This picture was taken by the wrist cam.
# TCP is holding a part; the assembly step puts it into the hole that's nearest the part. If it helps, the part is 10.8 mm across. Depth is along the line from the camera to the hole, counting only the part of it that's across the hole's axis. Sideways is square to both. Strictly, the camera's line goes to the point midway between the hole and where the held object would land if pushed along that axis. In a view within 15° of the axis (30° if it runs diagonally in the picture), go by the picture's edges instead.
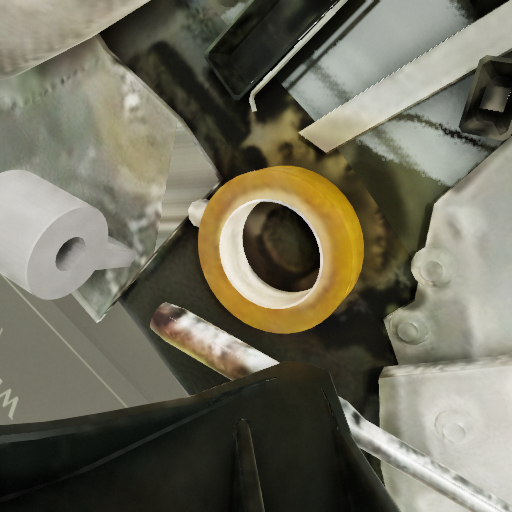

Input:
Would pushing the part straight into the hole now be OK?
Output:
No. Move the part 2.0 mm toward the top of the picture and 4.0 mm nearer to the camera. Then slide it straight in.
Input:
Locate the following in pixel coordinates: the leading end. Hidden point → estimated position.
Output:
(159,315)
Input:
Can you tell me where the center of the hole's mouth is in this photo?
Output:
(70,254)
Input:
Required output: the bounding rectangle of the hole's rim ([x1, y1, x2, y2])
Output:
[55, 236, 85, 271]
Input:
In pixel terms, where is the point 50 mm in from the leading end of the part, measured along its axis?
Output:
(309,402)
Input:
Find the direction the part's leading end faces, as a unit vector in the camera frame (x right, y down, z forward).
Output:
[-0.85, -0.42, 0.31]
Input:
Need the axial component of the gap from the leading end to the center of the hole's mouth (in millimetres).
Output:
34.9 mm
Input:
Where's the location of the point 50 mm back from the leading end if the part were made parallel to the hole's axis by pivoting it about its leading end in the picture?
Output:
(308,406)
